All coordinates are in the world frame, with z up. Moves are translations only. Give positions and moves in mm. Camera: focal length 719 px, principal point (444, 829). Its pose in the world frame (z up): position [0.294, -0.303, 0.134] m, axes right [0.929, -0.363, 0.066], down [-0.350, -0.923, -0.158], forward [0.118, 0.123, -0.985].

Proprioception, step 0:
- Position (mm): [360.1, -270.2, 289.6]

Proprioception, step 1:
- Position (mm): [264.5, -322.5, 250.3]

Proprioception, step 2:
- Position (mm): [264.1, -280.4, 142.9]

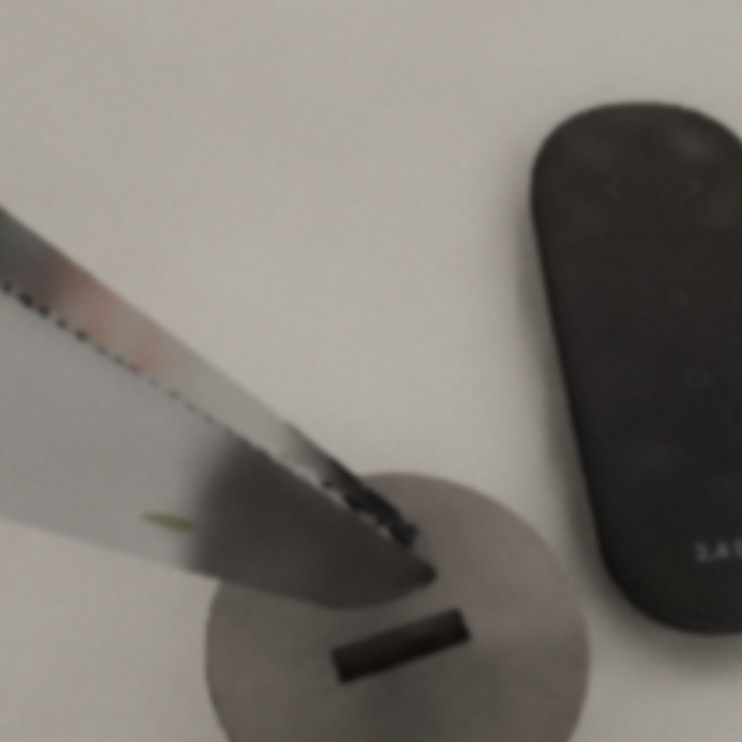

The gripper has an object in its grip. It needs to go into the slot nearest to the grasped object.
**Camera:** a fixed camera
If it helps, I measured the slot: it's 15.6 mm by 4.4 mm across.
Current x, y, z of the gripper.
[264.1, -280.4, 142.9]

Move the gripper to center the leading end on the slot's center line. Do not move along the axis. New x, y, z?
[262.5, -285.7, 142.9]
